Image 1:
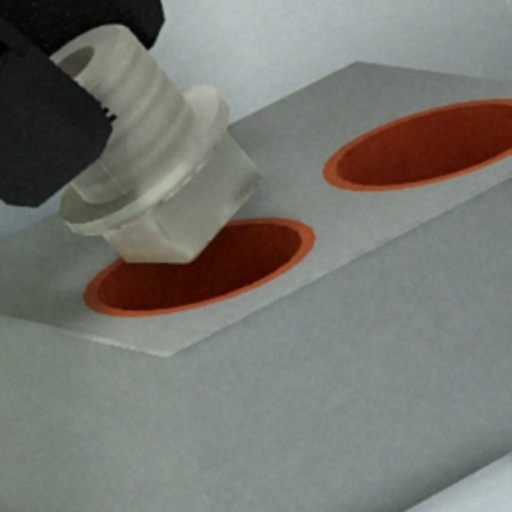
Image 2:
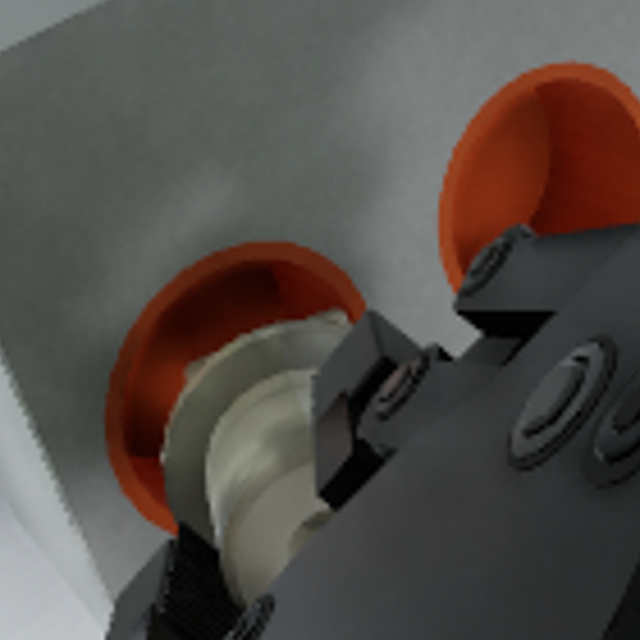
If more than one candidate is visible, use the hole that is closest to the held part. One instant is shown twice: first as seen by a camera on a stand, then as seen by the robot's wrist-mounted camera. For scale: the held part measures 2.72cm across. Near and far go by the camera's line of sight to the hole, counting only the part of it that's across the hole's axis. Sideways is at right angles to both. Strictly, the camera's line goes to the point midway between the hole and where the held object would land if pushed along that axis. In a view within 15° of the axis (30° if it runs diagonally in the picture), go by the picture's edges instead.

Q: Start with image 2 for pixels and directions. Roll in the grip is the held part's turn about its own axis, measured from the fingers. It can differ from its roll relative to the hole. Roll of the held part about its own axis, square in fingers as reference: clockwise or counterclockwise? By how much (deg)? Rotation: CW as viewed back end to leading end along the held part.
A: 30 degrees clockwise
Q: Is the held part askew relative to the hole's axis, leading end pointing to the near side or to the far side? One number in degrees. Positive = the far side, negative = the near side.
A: 17
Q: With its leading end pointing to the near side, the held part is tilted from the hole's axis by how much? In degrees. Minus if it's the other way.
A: -17
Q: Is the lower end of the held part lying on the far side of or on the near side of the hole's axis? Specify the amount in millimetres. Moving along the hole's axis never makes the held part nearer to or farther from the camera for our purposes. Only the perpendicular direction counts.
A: 1 mm to the far side
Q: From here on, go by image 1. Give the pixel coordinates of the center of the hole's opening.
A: [199, 266]
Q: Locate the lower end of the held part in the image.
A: [196, 222]
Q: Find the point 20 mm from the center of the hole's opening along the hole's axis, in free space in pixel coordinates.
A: [160, 132]
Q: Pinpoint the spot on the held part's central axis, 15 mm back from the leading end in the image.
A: [130, 143]
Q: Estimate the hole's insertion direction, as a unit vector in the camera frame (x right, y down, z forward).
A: [0.28, 0.92, 0.28]
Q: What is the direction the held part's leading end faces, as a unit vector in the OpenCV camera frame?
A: [0.62, 0.72, 0.31]
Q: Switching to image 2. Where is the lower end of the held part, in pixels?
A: [289, 407]
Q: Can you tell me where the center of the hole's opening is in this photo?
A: [247, 393]
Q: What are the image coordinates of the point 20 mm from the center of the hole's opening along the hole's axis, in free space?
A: [353, 472]
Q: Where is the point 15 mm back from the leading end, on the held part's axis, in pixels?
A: [313, 477]
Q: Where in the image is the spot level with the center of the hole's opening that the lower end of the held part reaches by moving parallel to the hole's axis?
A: [260, 386]
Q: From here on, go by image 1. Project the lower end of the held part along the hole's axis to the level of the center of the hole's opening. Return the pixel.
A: [208, 262]
